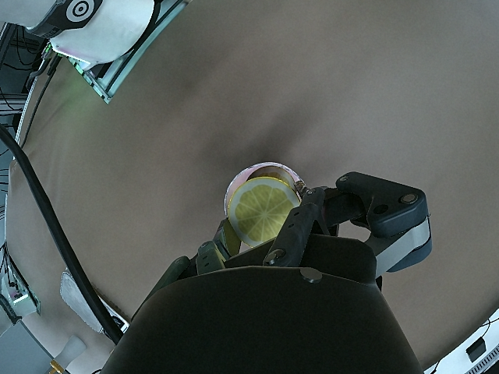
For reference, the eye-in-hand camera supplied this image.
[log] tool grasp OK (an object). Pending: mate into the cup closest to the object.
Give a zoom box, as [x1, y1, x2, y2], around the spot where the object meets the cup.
[190, 150, 330, 290]
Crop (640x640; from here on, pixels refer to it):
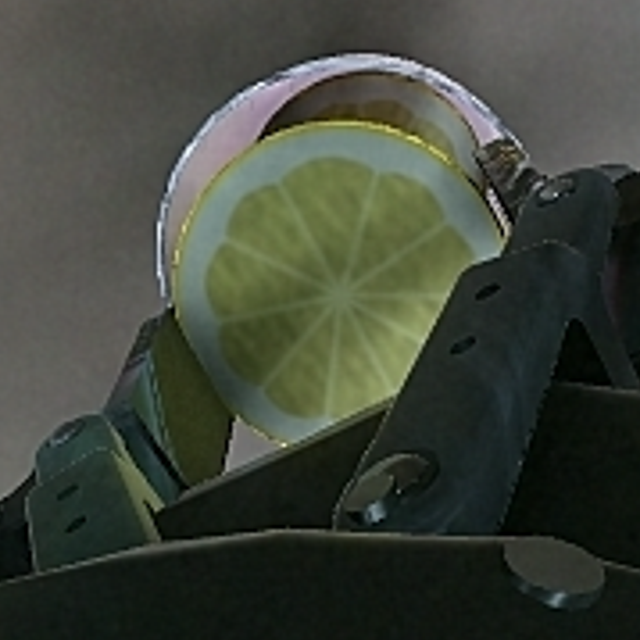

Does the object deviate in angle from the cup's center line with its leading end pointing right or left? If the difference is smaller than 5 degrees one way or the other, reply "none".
none

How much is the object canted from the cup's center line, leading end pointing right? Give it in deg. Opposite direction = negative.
3

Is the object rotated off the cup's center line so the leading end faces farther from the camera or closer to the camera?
farther

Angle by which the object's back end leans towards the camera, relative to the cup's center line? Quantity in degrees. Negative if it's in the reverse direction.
7
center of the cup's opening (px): (353, 262)
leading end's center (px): (342, 291)
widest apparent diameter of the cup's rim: 384 px
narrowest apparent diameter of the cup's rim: 365 px
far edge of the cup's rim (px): (314, 432)
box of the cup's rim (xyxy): [164, 67, 547, 436]
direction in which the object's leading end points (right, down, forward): [0.17, -0.09, 0.98]
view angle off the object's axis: 13 degrees
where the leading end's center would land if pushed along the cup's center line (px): (349, 261)
